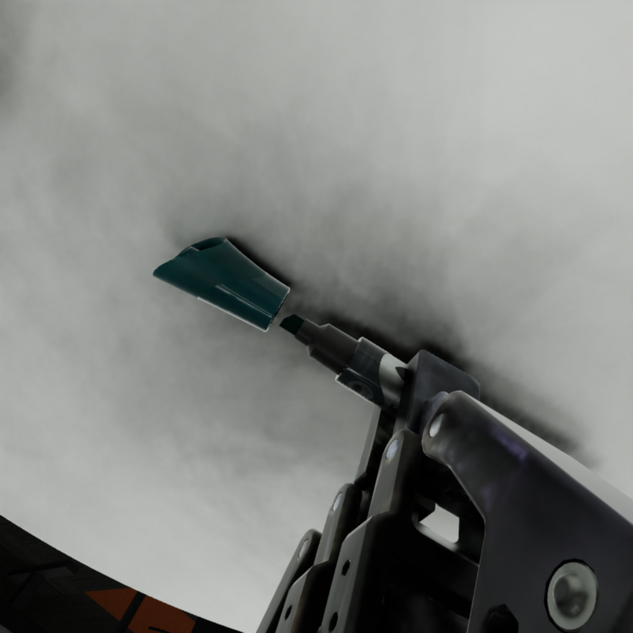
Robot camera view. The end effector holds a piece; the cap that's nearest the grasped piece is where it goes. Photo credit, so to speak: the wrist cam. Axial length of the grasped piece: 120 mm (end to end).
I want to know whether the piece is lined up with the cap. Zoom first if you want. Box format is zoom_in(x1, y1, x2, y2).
zoom_in(220, 240, 380, 400)
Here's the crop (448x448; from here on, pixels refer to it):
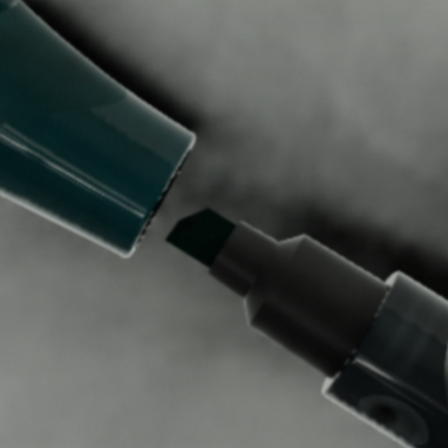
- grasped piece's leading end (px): [175, 222]
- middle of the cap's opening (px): [162, 197]
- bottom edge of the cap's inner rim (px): [133, 249]
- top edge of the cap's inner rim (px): [191, 146]
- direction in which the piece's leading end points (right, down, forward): [-0.85, -0.53, 0.01]
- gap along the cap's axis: 2.8 mm
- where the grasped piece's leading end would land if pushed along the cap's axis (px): [154, 210]
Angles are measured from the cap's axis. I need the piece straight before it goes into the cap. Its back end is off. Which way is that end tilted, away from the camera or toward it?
Toward the camera.
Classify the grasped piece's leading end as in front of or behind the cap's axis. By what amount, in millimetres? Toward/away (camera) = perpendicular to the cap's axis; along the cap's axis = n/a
Unclear from this view: probably between 20.0 mm in front and 5.0 mm behind. I'd look again from closer, or from another side.
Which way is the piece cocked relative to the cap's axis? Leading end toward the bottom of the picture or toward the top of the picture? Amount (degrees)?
3° up
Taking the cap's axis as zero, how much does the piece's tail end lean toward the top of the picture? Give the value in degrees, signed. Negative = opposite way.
-3
